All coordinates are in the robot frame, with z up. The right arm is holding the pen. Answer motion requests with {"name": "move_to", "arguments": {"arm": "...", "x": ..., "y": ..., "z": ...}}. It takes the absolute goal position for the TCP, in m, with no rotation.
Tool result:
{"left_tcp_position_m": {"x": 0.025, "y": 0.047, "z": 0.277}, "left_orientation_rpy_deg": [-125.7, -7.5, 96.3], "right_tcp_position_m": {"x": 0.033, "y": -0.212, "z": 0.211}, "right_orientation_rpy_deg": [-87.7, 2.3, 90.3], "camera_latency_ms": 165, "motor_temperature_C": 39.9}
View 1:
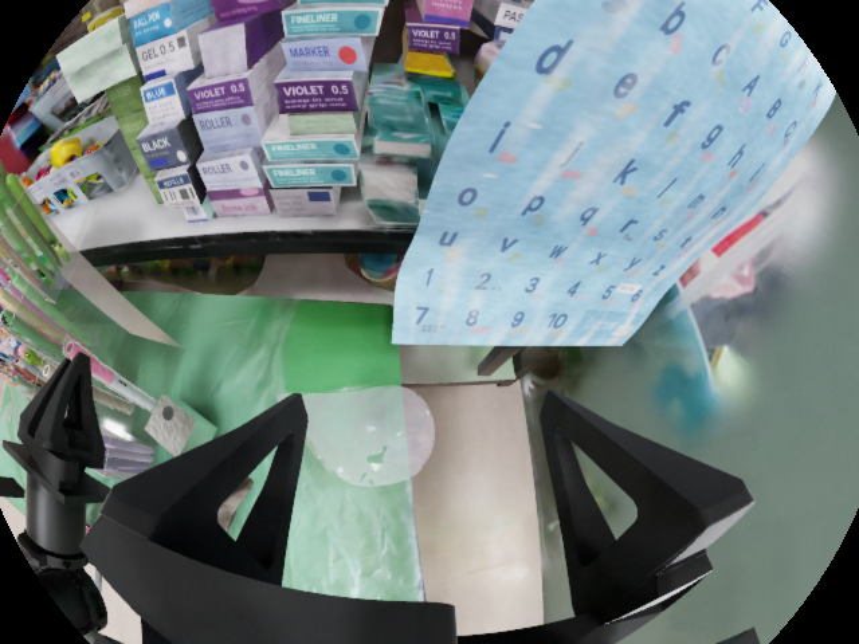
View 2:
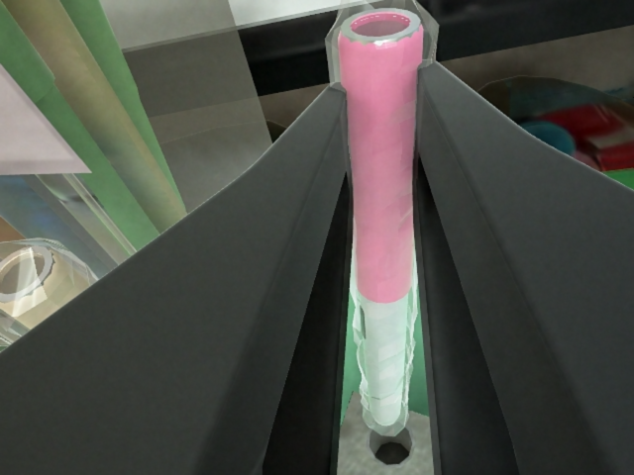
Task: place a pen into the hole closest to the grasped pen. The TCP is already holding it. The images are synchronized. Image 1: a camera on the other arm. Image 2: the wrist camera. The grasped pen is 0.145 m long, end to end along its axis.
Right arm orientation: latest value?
[-87.7, 2.3, 90.3]

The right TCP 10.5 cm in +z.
{"name": "move_to", "arguments": {"arm": "right", "x": 0.033, "y": -0.212, "z": 0.316}}
